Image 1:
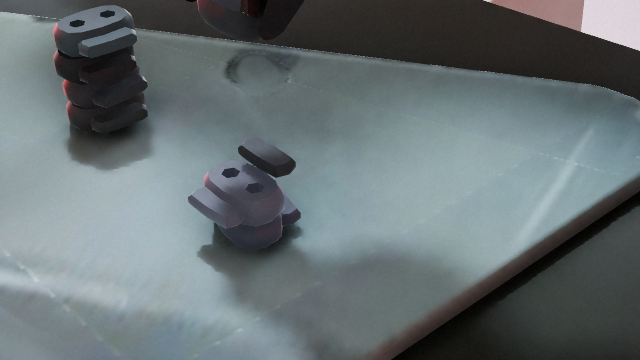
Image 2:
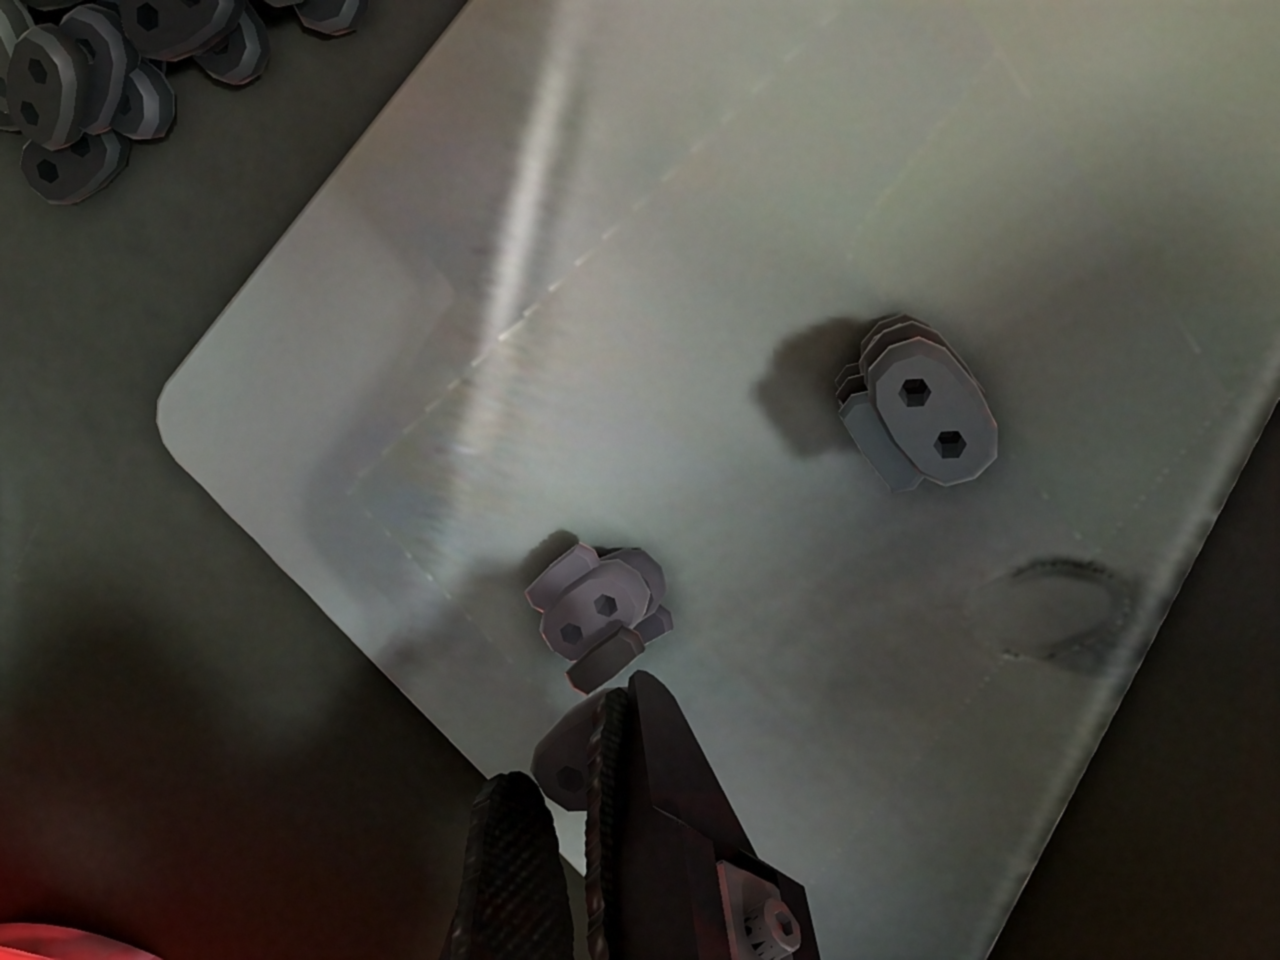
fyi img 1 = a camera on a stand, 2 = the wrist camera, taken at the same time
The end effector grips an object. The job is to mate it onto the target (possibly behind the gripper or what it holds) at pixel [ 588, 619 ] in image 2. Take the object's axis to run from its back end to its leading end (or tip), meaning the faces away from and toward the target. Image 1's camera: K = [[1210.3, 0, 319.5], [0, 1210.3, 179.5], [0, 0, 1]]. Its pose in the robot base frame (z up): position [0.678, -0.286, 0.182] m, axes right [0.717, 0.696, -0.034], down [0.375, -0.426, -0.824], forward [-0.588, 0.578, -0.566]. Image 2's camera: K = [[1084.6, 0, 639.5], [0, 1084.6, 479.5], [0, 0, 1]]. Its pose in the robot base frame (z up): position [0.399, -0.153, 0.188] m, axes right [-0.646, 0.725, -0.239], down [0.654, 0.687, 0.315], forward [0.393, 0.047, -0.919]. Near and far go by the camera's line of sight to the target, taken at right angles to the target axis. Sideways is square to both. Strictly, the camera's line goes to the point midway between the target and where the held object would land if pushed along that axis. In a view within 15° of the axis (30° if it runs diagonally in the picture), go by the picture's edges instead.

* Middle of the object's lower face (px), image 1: (239, 23)
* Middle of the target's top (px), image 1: (242, 180)
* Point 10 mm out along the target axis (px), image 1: (239, 144)
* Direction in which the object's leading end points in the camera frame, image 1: [0.03, 0.81, 0.58]
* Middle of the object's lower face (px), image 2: (606, 736)
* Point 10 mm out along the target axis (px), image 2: (572, 645)
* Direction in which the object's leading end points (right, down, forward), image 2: [0.26, -0.32, 0.91]
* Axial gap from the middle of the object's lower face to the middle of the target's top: 34.8 mm
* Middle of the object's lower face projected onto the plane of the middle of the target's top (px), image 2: (659, 630)
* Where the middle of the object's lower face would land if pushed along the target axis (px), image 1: (250, 150)
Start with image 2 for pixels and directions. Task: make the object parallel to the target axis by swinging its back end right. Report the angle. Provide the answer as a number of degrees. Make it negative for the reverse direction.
1
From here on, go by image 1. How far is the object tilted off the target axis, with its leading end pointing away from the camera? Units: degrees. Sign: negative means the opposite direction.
1
